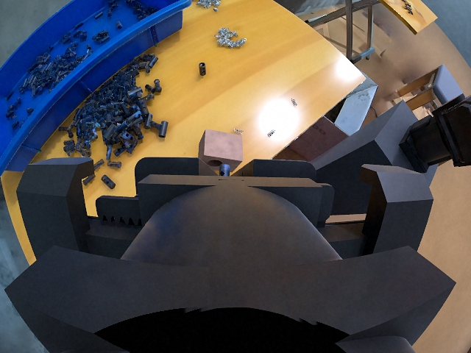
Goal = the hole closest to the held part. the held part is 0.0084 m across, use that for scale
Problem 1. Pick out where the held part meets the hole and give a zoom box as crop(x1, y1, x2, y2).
crop(180, 130, 280, 230)
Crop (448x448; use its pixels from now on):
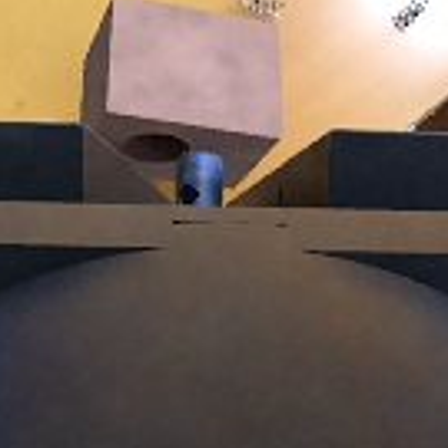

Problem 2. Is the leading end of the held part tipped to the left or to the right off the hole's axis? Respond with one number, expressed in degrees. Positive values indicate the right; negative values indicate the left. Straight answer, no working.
1

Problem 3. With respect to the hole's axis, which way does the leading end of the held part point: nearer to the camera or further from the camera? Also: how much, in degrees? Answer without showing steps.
Nearer, 7°

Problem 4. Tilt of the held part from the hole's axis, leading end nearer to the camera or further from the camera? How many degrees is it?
Nearer, 7°

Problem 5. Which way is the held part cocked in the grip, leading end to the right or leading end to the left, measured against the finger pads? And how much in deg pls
0°
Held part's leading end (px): [199, 159]
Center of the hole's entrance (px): [155, 148]
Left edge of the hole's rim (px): [121, 148]
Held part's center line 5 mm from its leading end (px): [199, 187]
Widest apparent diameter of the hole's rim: 67 px
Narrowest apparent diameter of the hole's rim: 30 px
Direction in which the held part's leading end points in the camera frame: [0.00, -0.96, 0.27]
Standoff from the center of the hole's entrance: 2 mm
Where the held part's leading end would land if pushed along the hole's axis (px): [199, 147]
